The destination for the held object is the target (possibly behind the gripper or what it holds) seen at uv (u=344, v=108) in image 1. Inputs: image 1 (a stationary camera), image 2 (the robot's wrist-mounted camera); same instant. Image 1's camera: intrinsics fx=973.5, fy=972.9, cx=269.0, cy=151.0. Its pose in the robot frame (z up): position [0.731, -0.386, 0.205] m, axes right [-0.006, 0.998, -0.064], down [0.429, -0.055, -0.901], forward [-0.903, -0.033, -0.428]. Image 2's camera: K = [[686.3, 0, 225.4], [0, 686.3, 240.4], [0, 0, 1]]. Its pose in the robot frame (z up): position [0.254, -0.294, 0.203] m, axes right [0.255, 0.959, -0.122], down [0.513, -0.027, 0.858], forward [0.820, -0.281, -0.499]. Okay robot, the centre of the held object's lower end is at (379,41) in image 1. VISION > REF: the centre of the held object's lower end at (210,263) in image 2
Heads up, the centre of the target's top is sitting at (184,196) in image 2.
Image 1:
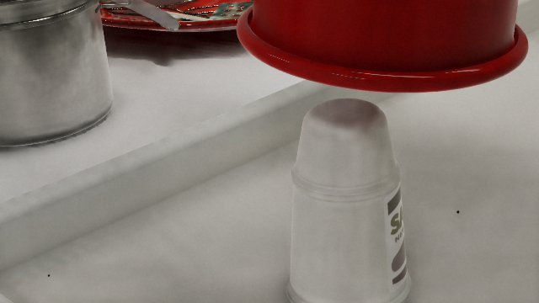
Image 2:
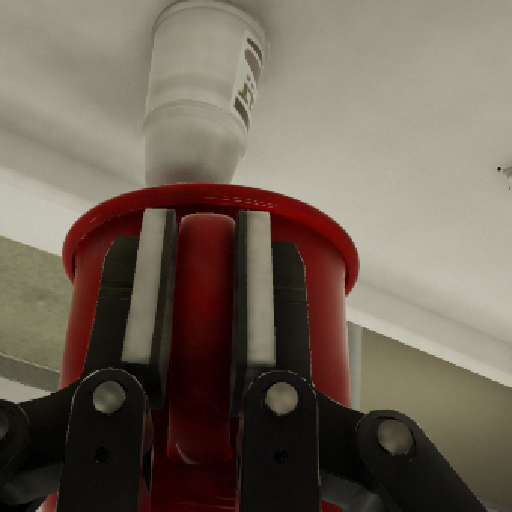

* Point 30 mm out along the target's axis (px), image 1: (341,23)
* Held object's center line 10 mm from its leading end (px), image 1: (382,11)
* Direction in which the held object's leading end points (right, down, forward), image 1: [-0.03, 0.90, 0.44]
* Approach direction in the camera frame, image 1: [0.06, 0.90, 0.43]
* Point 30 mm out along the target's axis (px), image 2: (169,275)
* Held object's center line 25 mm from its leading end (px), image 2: (207,336)
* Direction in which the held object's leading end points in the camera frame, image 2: [0.03, -0.86, 0.52]
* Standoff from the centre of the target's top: 24 mm
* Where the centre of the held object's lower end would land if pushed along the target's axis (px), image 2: (220,199)
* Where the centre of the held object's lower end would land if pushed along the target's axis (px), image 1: (380,110)
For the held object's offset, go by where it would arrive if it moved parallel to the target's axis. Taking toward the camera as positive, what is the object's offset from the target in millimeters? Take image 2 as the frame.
2 mm
